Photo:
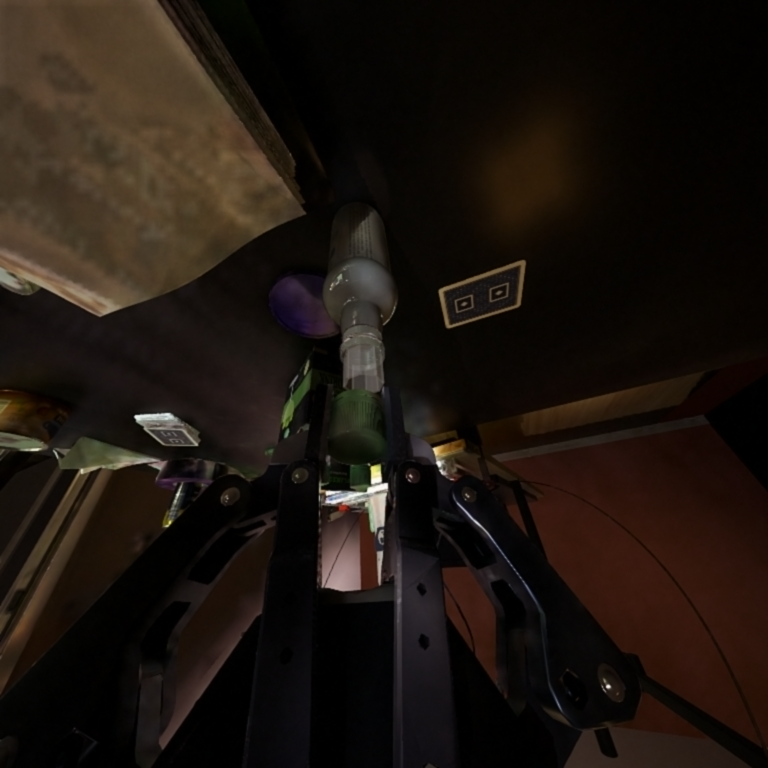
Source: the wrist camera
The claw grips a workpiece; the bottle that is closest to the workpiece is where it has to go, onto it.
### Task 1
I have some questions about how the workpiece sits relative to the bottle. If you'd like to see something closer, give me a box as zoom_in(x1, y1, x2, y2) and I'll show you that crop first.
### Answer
zoom_in(290, 350, 440, 500)
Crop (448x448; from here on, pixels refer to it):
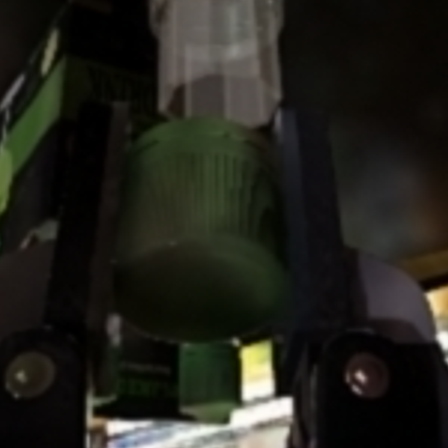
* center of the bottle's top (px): (220, 104)
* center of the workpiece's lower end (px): (201, 173)
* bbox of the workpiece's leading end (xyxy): [121, 115, 281, 224]
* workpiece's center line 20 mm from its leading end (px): (201, 281)
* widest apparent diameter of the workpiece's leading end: 160 px
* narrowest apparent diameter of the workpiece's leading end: 108 px
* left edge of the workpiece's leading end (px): (121, 175)
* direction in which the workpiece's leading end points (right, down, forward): [-0.08, -0.66, 0.74]
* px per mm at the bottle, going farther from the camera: 3.3
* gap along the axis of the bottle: 13 mm
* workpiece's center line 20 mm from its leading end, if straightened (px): (203, 298)
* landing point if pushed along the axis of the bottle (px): (200, 105)
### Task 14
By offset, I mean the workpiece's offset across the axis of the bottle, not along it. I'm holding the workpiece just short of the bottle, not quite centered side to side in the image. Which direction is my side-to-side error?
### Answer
Leftward.
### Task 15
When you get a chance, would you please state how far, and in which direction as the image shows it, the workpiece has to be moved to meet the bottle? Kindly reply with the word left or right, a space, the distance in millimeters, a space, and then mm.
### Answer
right 3 mm
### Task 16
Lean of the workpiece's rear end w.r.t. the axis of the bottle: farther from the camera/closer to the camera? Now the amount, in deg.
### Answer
closer, 14 degrees
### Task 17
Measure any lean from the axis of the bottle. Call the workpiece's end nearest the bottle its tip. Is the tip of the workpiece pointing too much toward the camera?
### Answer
No
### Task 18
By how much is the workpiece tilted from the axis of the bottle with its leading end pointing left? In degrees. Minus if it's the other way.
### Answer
-1
